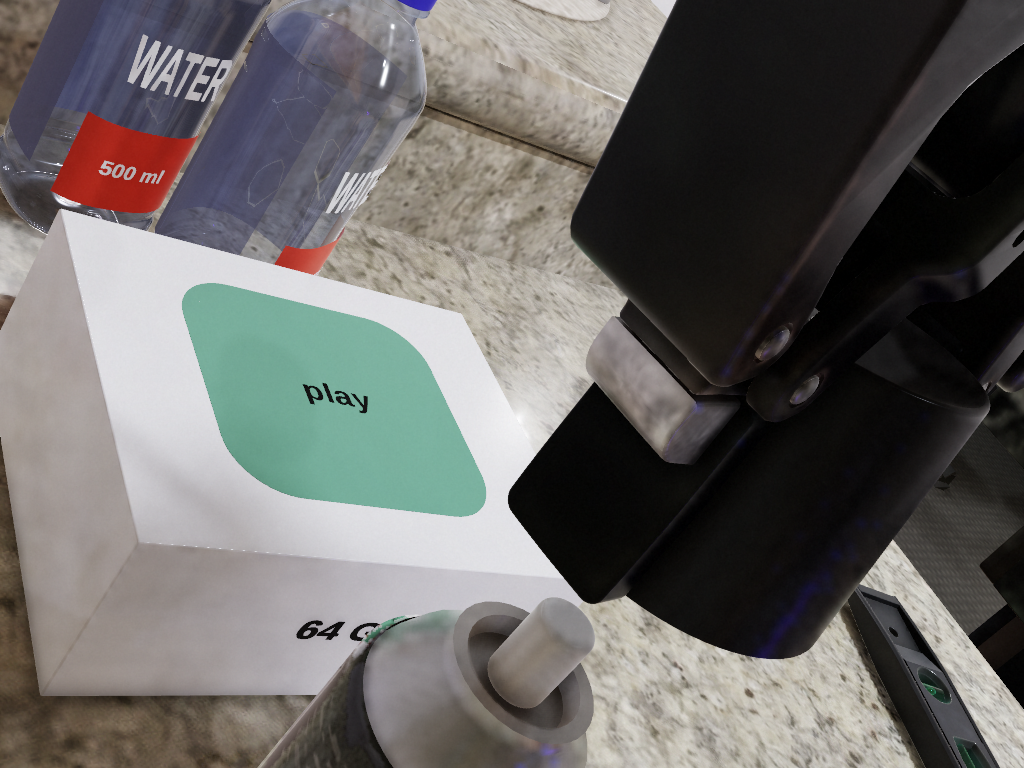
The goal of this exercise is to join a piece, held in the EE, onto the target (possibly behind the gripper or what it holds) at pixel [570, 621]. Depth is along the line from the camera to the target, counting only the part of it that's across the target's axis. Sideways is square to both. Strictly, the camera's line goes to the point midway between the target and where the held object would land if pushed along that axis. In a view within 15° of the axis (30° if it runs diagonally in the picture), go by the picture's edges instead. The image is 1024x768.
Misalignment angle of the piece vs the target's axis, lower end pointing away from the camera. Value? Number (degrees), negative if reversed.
-2.9
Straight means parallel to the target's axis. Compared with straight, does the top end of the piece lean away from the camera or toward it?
away
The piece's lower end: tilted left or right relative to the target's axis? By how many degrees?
Right, 9.3°
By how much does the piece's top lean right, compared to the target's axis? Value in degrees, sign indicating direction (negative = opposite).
-9.3
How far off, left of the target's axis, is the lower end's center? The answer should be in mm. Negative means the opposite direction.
-5
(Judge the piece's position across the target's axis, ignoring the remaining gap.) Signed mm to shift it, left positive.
5 mm
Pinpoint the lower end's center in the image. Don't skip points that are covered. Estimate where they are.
(680, 545)
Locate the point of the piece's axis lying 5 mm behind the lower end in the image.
(696, 522)
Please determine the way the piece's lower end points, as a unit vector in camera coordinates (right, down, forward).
[-0.45, 0.81, 0.38]
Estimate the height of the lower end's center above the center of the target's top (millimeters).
24 mm
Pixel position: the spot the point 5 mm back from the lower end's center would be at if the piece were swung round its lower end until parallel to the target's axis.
(700, 525)
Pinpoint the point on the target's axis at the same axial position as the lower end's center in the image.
(655, 530)
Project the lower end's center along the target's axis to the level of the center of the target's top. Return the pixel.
(594, 635)
